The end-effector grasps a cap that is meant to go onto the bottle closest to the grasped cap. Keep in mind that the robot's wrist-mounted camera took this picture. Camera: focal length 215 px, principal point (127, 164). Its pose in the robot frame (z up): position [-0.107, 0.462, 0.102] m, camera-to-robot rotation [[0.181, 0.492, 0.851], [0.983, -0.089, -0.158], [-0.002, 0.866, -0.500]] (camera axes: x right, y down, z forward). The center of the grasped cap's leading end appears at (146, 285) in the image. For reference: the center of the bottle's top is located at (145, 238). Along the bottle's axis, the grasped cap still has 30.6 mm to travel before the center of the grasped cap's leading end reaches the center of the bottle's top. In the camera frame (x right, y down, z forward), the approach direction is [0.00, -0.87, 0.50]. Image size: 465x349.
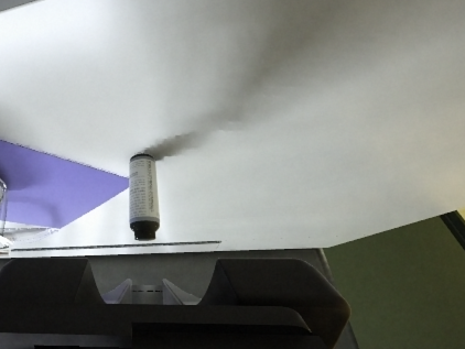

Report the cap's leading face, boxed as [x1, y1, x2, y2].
[131, 284, 162, 285]
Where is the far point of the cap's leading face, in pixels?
(146, 285)
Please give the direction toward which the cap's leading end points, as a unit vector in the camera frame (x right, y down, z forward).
[0.01, -0.86, 0.51]
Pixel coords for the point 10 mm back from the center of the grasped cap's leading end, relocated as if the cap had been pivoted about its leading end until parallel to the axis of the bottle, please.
(147, 302)
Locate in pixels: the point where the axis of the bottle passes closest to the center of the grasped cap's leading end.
(146, 285)
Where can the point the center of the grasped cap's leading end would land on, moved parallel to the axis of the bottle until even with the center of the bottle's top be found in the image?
(145, 238)
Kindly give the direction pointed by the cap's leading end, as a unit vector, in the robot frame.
[0.01, 0.01, -1.00]
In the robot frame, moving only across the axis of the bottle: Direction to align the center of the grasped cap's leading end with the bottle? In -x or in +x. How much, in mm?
Unclear from this view: probably between 4.0 mm -x and 11.0 mm +x. A closer look or another angle would help.
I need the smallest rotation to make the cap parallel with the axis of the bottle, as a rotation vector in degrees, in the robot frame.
[-1, 1, 0]
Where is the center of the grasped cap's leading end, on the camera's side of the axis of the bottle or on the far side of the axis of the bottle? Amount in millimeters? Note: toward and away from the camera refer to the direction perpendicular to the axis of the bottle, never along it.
Can't tell exactly from this view: probably between 15.0 mm to the camera's side and 2.0 mm to the far side. A closer look or another angle would help.
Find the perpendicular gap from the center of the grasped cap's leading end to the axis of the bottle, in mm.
1.6 mm
